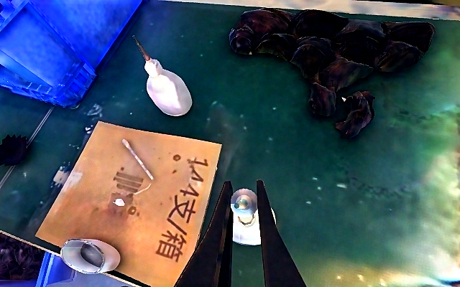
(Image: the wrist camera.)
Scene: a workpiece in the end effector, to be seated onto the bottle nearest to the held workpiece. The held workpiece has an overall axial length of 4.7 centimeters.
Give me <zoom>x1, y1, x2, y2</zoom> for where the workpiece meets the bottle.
<zoom>200, 160, 300, 260</zoom>
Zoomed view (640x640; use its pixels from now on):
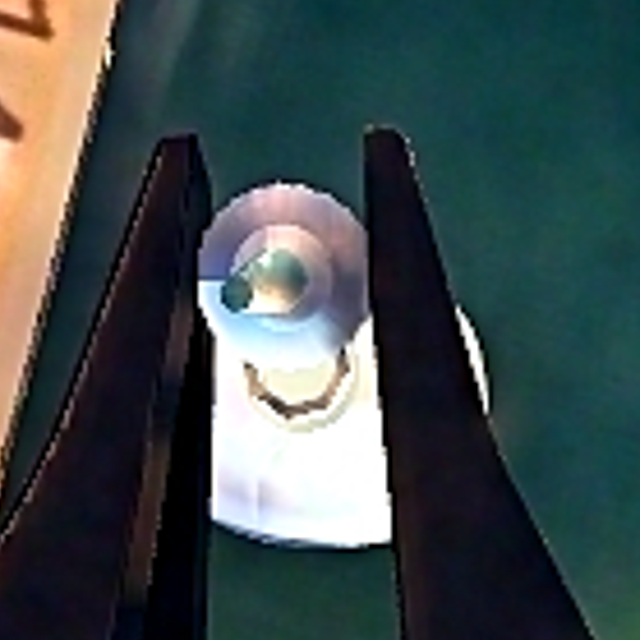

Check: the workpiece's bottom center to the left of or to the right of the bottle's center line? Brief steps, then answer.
Bottom at (292, 273), bottle at (295, 361)
Gap along the axis ≈ 32.5 mm
Pushed straight on, it lands at (313, 320)
Its miss has a component of 20.0 px to the right
Scale that way ≈ 8.71 px/mm
Offset = 20.0 / 8.71 = 2.3 mm
Answer: Right

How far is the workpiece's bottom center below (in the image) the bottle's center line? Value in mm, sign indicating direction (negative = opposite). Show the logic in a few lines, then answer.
Bottom at (292, 273), bottle at (295, 361)
Gap along the axis ≈ 32.5 mm
Pushed straight on, it lands at (313, 320)
Its miss has a component of 40.7 px toward the top of the picture
Scale that way ≈ 9.04 px/mm
Offset = 40.7 / 9.04 = 4.5 mm
Answer: -4.5

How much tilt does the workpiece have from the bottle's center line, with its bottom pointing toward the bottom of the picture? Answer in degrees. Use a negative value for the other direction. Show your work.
Bottom at (292, 273)
30 mm back along its center line: (261, 284)
If it were straight, that would be at (263, 207)
The difference has a component of 75.1 px toward the bottom of the picture
At about 13.26 px/mm, that's 75.1 / 13.26 = 5.7 mm
Its top leans asin(5.7 / 30) = 11° that way, so its bottom points toward the top of the picture
Answer: -11
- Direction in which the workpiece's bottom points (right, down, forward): [0.14, 0.22, 0.96]
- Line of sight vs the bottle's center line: 7 deg
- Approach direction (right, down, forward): [0.14, 0.40, 0.91]
